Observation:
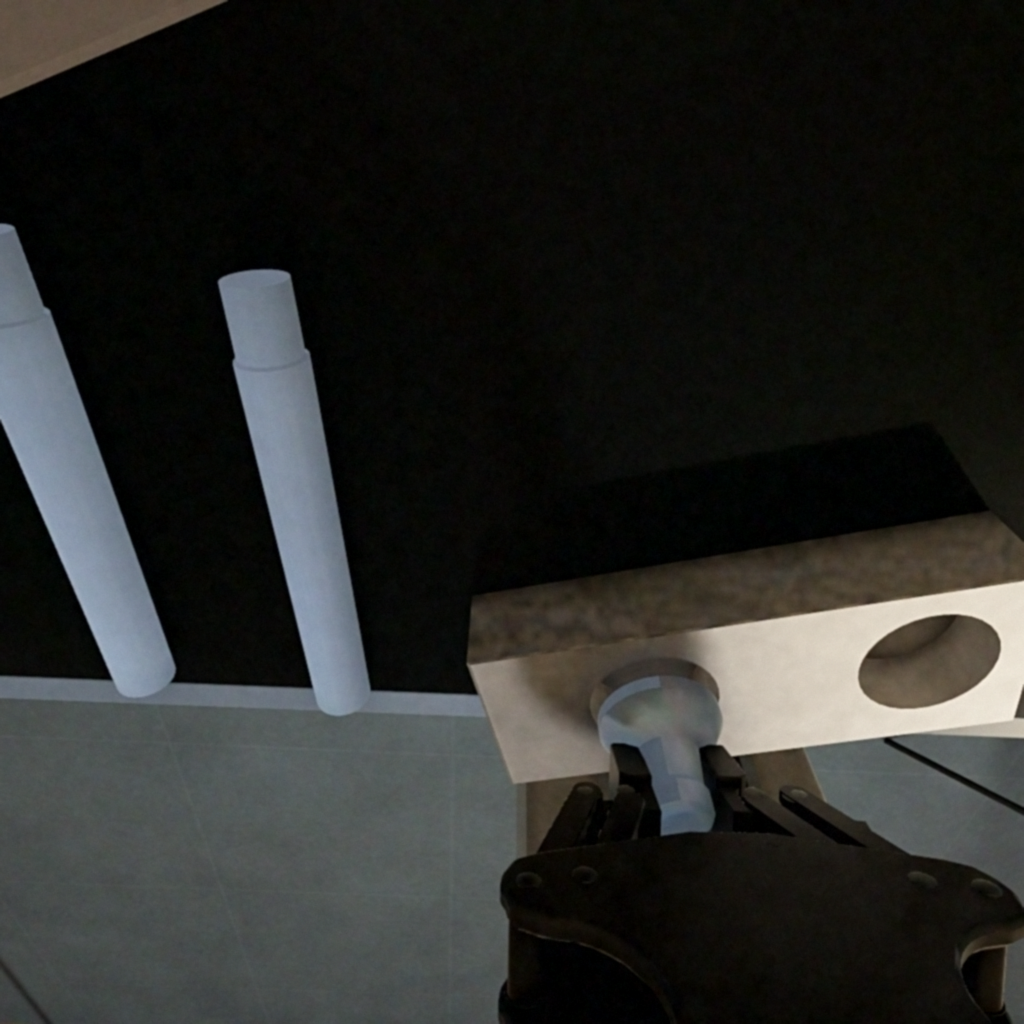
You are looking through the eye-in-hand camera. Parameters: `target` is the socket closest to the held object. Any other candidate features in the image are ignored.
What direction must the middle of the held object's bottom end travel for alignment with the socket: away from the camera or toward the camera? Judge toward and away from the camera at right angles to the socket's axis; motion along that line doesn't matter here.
Toward
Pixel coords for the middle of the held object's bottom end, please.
(658, 718)
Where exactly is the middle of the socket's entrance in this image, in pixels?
(654, 702)
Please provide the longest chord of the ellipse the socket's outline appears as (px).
130 px
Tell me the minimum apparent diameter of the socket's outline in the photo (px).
85 px
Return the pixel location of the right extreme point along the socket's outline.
(719, 691)
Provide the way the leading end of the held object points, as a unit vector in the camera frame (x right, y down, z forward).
[0.01, -0.55, 0.83]
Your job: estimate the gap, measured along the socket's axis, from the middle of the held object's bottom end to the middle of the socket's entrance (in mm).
2.7 mm
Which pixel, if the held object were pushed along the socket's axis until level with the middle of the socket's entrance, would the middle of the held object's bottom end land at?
(656, 710)
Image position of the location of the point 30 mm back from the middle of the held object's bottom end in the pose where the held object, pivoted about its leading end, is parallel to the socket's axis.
(678, 814)
